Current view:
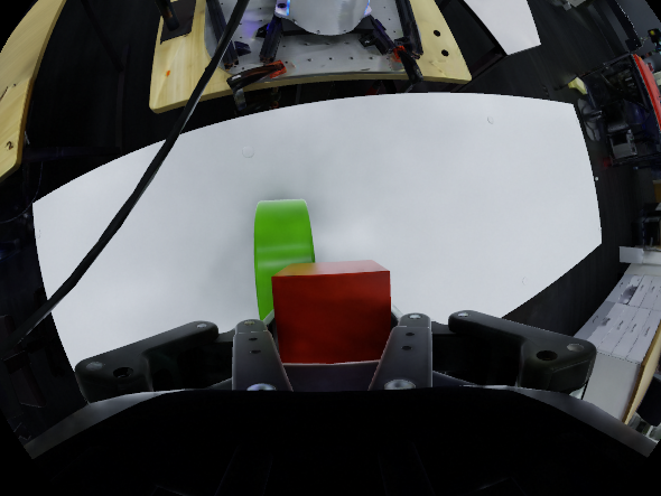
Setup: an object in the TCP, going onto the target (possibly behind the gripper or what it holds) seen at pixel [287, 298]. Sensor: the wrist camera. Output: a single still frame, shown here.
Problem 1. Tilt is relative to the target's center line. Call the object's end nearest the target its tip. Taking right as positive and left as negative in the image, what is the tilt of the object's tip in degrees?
11°

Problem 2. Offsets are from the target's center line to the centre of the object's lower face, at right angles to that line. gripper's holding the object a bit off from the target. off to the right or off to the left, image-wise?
to the right

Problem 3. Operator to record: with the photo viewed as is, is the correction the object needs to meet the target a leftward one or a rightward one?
Leftward
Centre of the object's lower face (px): x=333, y=301
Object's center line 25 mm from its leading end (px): x=333, y=313
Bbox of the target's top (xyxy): [254, 277, 320, 318]
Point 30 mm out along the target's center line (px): x=288, y=312
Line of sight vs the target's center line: 14 degrees

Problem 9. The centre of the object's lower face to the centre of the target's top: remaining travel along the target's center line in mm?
Hard to tell from nearly end-on: about 1 to 20 mm. A side view would help.
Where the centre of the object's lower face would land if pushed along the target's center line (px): x=330, y=297
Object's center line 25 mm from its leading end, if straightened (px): x=342, y=313
